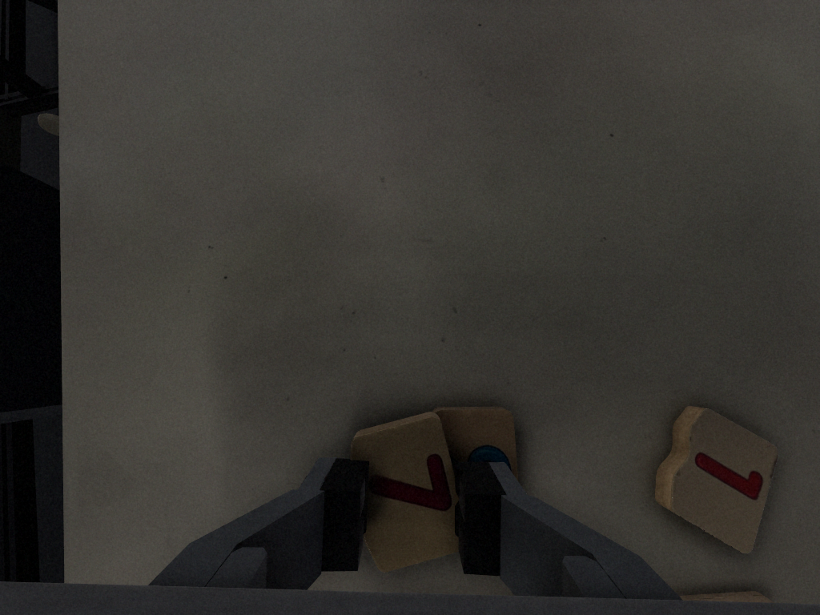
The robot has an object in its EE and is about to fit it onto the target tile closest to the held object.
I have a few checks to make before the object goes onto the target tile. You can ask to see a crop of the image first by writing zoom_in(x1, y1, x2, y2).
zoom_in(210, 165, 660, 615)
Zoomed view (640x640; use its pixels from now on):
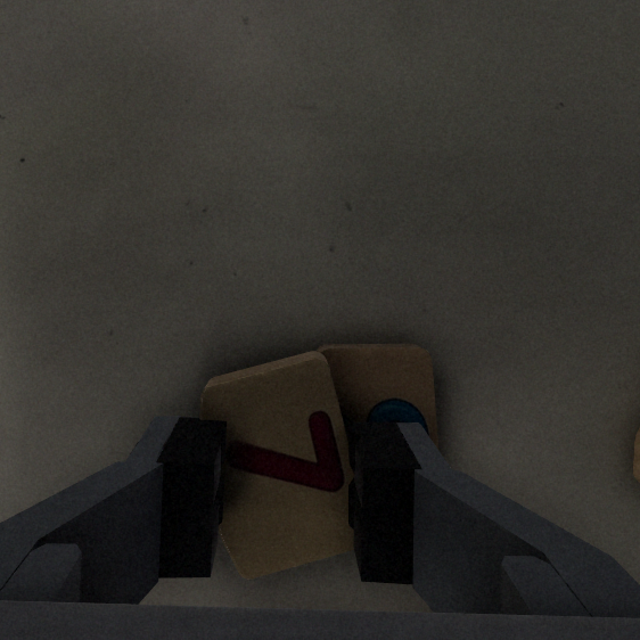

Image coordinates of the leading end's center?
[280, 450]

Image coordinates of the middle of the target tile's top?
[375, 432]

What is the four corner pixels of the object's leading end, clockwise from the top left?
[195, 381], [323, 347], [368, 522], [234, 560]

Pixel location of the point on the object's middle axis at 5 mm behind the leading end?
[279, 464]

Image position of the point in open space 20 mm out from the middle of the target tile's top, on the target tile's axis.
[406, 480]

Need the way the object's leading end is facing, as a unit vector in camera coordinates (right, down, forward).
[0.00, 0.12, 0.99]

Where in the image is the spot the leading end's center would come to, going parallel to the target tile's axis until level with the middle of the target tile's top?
[280, 442]

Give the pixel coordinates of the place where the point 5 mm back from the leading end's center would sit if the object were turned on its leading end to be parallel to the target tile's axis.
[280, 462]

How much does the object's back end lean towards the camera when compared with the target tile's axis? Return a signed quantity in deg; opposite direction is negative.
-3.8

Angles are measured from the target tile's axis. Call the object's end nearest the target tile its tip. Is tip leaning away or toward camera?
toward

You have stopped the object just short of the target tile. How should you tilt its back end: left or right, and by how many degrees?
Right, 2.4°

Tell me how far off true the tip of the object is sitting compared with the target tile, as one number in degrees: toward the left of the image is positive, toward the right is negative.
-2.4°

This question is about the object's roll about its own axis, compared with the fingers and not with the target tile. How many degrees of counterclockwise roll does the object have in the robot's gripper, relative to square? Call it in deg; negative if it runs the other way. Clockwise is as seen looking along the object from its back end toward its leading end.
15.9

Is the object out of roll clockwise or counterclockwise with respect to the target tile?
counterclockwise

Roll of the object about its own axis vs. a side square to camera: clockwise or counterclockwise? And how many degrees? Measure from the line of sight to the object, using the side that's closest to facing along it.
counterclockwise, 15.2°
